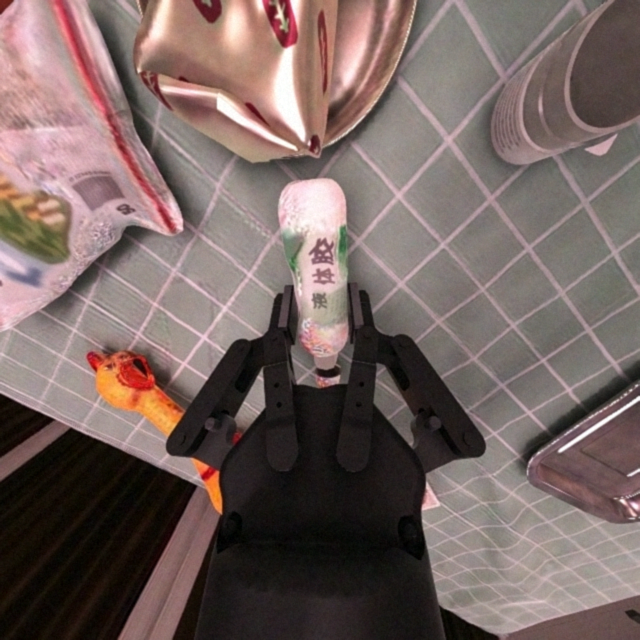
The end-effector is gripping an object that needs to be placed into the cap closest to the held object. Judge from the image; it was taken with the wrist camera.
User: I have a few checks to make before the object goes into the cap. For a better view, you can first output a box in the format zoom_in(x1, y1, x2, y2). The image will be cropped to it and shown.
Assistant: zoom_in(230, 280, 400, 450)
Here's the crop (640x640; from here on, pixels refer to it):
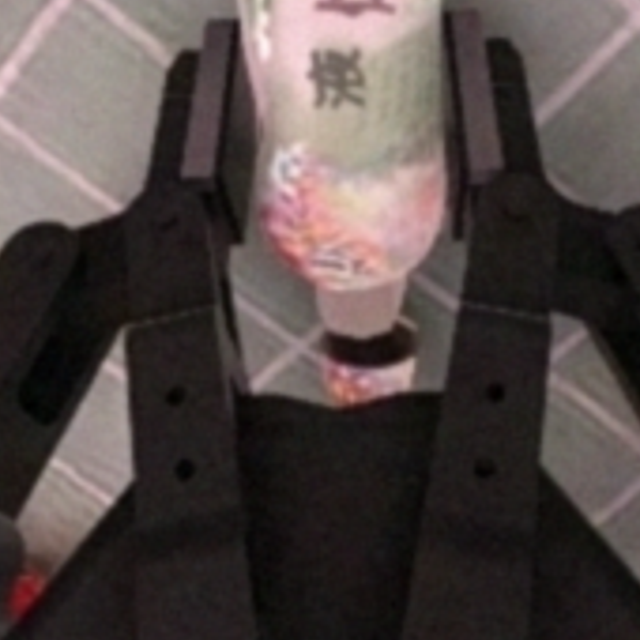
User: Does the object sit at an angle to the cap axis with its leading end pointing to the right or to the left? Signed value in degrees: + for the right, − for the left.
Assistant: 4
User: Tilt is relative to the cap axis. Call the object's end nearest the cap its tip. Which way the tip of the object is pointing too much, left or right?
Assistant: It points too much to the right.
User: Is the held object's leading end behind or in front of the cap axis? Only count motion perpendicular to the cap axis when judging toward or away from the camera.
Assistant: in front
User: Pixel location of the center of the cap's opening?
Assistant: (370, 340)
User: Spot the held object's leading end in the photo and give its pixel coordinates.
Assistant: (363, 309)
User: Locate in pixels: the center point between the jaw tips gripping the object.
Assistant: (344, 70)
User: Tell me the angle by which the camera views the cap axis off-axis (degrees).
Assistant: 53°
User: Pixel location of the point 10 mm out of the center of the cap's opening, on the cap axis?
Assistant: (369, 302)
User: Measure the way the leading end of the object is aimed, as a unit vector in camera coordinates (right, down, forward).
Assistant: [0.09, 0.89, 0.45]
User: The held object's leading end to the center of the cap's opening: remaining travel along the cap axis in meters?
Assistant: 0.0140 m
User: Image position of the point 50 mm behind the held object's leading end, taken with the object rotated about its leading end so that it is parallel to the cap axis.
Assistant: (359, 79)
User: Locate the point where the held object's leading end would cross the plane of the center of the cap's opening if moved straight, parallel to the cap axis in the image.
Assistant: (364, 364)
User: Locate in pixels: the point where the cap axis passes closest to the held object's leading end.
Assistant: (369, 286)
